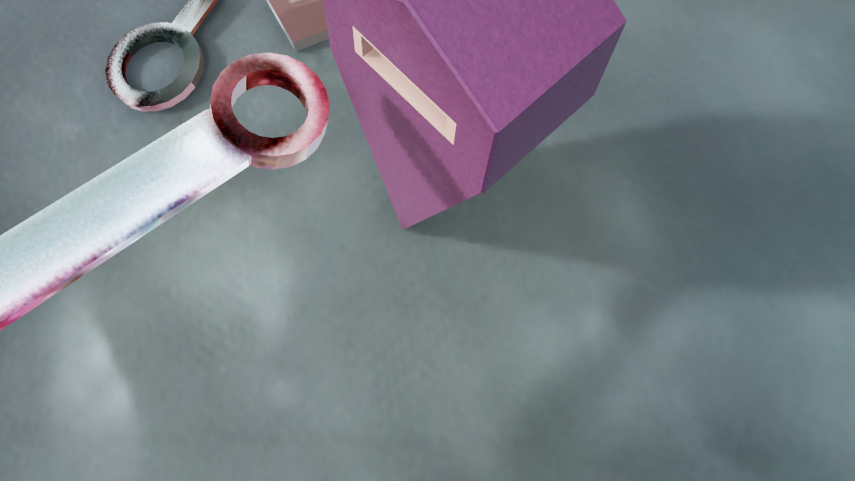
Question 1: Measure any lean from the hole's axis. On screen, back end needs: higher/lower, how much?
Lower, 4°

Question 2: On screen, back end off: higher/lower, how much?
Higher, 4°

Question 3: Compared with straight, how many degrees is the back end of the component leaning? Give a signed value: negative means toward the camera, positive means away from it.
-8°

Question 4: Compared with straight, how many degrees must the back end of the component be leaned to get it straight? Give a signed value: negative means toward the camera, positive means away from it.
+8°

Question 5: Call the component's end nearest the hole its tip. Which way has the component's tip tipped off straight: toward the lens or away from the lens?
Away from the lens, by 8°.

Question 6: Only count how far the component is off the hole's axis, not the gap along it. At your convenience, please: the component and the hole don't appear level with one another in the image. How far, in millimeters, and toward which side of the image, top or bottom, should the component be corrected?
Toward the bottom, 11.8 mm

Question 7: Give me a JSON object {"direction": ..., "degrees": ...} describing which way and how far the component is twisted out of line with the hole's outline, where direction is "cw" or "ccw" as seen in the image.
{"direction": "cw", "degrees": 7}

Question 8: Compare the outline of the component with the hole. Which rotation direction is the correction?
Counterclockwise

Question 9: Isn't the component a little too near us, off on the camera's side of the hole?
No

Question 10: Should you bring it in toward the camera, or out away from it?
In toward the camera
